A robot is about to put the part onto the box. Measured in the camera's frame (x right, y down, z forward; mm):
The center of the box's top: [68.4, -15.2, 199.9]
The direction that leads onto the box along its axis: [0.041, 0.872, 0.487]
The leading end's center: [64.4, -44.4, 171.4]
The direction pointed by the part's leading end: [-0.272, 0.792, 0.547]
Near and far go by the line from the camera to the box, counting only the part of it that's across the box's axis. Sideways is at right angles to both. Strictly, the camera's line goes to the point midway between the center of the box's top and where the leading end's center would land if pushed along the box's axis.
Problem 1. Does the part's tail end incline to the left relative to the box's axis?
no
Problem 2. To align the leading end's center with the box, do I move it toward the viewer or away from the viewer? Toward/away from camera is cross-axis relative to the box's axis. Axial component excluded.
away
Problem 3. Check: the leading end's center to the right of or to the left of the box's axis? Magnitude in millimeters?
1 mm right
